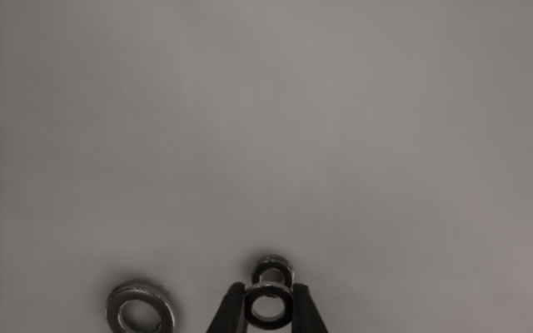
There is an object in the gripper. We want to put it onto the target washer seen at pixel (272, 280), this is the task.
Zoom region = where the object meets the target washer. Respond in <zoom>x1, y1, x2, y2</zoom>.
<zoom>190, 153, 370, 333</zoom>
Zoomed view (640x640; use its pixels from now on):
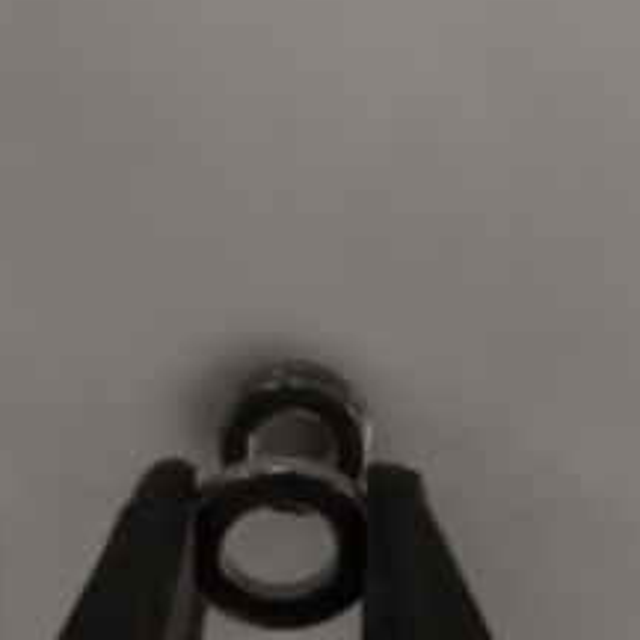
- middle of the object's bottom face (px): (279, 538)
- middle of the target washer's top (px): (292, 451)
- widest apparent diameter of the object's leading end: 203 px
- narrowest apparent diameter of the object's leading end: 161 px
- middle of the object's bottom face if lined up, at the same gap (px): (272, 634)
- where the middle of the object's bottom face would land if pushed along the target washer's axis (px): (298, 374)
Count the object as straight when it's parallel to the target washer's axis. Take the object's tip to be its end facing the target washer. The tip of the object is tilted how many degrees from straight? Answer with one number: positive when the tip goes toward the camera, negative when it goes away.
+5°
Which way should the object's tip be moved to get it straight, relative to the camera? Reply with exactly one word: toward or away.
away
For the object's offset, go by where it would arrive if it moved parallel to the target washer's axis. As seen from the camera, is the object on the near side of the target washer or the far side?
near
